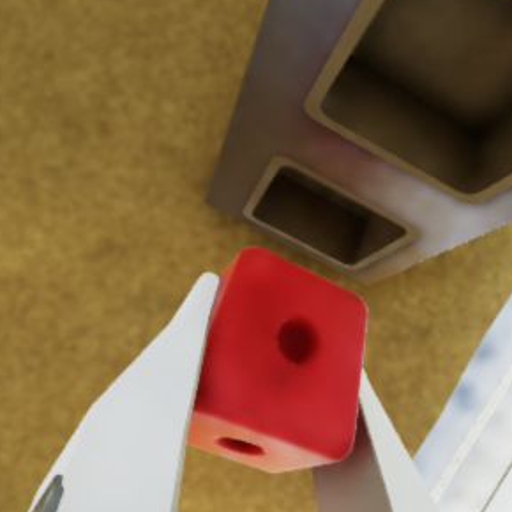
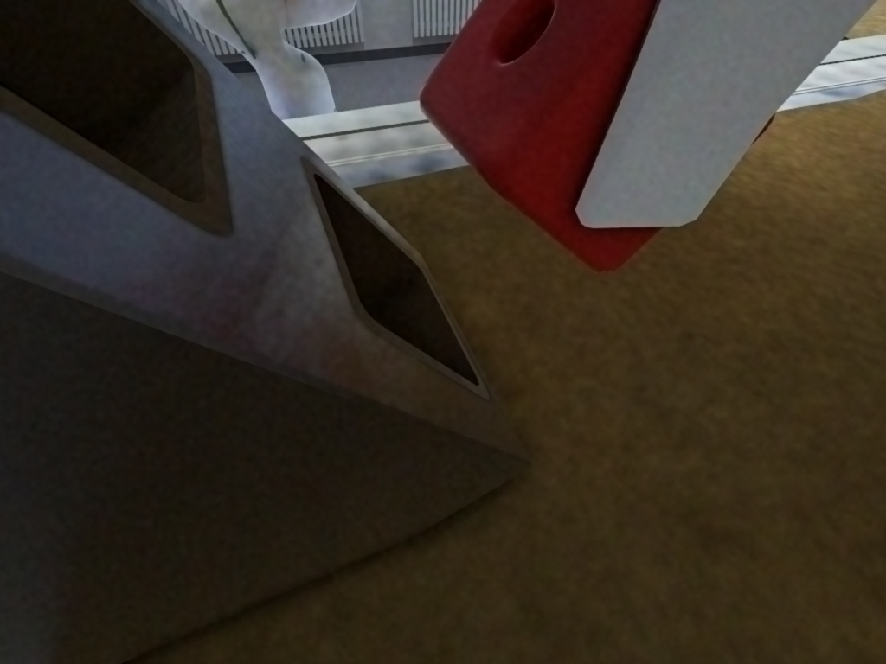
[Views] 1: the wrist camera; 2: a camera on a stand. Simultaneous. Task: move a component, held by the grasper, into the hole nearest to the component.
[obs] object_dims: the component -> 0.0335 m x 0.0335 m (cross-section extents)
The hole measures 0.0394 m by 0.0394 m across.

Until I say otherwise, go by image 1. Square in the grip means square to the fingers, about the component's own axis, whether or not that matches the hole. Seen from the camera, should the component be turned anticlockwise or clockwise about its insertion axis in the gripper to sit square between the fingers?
Clockwise
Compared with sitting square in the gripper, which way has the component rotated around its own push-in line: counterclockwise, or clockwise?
It has rotated counterclockwise, by 3 degrees.
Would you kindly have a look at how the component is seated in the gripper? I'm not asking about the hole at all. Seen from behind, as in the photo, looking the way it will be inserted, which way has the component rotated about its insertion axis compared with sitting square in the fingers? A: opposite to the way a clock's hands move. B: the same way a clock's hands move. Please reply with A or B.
A
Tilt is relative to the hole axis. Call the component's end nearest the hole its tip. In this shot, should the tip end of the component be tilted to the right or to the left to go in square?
It should be tilted to the right.
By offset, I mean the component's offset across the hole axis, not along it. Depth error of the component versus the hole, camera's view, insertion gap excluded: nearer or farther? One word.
nearer
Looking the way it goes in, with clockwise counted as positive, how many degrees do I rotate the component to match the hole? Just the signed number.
-5
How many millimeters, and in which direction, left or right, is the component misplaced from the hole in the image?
2.7 mm, left
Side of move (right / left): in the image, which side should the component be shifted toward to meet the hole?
Right
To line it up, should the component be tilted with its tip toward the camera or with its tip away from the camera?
Tilt it 13° with its tip toward the camera.
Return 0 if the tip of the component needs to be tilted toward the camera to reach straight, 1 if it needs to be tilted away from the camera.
0
